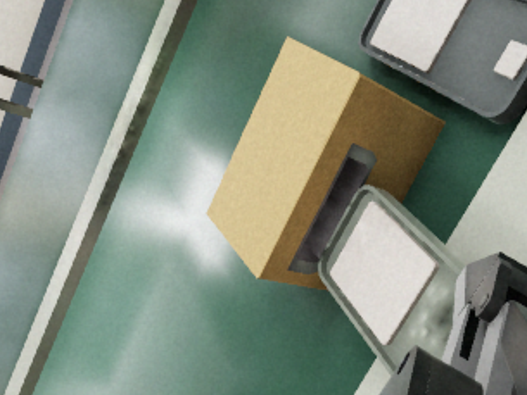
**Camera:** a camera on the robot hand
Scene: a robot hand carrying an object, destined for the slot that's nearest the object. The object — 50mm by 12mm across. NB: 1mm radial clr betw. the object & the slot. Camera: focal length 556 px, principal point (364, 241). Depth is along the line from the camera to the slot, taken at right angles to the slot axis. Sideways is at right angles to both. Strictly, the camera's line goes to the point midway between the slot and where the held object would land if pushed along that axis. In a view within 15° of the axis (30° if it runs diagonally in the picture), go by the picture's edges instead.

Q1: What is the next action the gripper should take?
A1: Tilt the object's tail end 5° up in the image, pivoting on its leading end. Roll it 2° clockwise, as seen from its tail end. Move the object 1 mm up in the image and 11 mm toward the camera. Then slide it straight in.
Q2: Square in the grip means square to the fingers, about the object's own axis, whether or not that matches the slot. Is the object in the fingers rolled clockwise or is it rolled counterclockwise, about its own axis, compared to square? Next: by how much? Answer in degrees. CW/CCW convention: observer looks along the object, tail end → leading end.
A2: 0°
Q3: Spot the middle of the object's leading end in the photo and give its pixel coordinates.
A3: (347, 227)
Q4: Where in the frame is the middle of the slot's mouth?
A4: (333, 212)
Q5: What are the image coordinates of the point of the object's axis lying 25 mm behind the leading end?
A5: (373, 257)
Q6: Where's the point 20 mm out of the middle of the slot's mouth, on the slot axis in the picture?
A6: (357, 233)
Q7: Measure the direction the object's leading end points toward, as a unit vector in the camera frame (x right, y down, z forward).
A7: [-0.48, -0.53, 0.70]
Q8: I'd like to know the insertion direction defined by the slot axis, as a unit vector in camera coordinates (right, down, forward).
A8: [-0.55, -0.48, 0.69]
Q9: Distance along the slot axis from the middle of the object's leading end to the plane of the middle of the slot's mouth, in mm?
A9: 2 mm
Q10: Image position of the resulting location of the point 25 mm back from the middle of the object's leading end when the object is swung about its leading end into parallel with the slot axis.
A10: (377, 253)
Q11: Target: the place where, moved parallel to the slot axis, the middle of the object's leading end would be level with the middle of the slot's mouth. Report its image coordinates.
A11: (345, 225)
